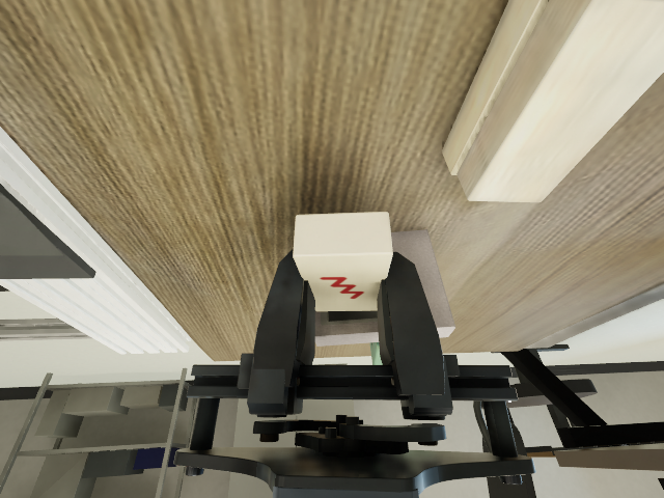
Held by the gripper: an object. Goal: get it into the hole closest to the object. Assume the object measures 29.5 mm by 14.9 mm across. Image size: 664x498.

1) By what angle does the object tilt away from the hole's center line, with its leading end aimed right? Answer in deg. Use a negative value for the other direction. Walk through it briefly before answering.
Leading end at [346, 296]
50 mm back along its center line: [343, 248]
If it were straight, that would be at [342, 232]
The difference has a component of 1.0 px right
At about 3.01 px/mm, that's 1.0 / 3.01 = 0.3 mm
Its rear end leans asin(0.3 / 50) = 0° that way
Answer: 0

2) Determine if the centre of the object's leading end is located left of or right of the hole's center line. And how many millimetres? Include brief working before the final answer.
Leading end at [346, 296], hole at [357, 303]
Gap along the axis ≈ 8.6 mm
Pushed straight in, it lands at [347, 303]
Its miss has a component of 10.6 px left
Scale that way ≈ 2.01 px/mm
Offset = 10.6 / 2.01 = 5.3 mm
Answer: Left, 5.3 mm

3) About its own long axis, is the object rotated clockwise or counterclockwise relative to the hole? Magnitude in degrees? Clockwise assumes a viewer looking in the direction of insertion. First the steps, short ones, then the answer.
Across its leading end, its midline runs from [315, 296] to [377, 295]
Matched to the hole, that would run from [315, 298] to [377, 293]
So it's rolled about 3° clockwise
Answer: Clockwise, 3°

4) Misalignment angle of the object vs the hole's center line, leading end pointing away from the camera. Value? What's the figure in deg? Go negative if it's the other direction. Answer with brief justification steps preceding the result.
Leading end at [346, 296]
50 mm back along its center line: [343, 248]
If it were straight, that would be at [342, 232]
The difference has a component of 15.4 px toward the camera
At about 2.44 px/mm, that's 15.4 / 2.44 = 6.3 mm
Its rear end leans asin(6.3 / 50) = 7° that way, so its leading end points away from the camera
Answer: 7

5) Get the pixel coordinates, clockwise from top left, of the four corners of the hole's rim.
[326, 290], [386, 286], [391, 316], [327, 321]

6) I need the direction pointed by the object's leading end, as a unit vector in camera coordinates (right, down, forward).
[0.06, 0.45, 0.89]

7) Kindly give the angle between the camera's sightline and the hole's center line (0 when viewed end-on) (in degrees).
24°
